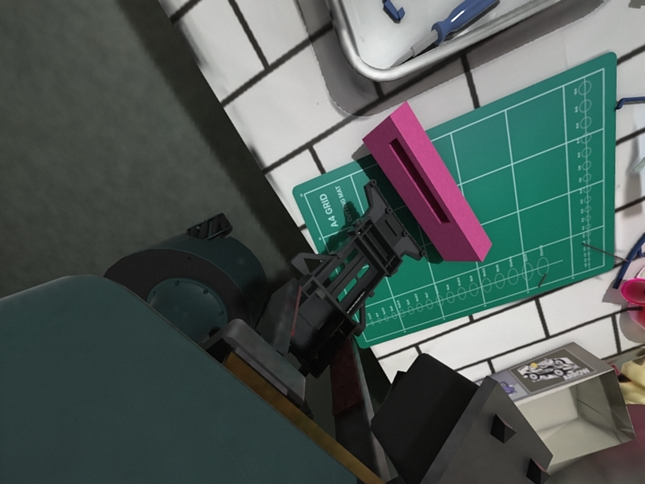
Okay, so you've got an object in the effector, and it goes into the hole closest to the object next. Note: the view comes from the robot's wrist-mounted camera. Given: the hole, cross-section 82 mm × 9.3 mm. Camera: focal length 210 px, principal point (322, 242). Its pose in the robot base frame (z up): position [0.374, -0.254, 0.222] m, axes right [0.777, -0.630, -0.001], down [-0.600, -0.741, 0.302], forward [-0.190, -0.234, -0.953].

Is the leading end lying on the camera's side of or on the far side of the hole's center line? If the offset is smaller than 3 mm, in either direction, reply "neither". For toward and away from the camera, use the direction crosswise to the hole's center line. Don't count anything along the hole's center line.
far side
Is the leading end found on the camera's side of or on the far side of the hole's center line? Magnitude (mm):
far side, 14.1 mm
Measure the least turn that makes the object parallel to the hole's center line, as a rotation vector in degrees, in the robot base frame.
[0, 1, 1]
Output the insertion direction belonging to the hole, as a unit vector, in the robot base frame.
[0.84, 0.00, -0.54]
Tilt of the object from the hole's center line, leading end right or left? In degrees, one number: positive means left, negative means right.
-1
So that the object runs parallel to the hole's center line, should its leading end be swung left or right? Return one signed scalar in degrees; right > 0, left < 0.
-1
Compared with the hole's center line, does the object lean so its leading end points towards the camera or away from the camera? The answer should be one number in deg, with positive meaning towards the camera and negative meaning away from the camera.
0
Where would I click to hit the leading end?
(399, 218)
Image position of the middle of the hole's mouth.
(420, 184)
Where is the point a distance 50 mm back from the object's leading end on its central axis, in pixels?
(362, 260)
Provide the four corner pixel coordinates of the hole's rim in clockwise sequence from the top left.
(387, 143), (396, 137), (450, 222), (440, 224)
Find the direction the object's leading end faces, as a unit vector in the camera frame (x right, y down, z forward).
[0.67, -0.66, 0.35]
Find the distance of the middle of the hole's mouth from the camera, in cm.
19.1 cm
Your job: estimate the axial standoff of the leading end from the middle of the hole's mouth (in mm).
27.5 mm
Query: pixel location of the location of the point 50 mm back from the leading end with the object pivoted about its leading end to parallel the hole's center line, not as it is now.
(363, 261)
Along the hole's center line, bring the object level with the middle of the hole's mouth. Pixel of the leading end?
(416, 198)
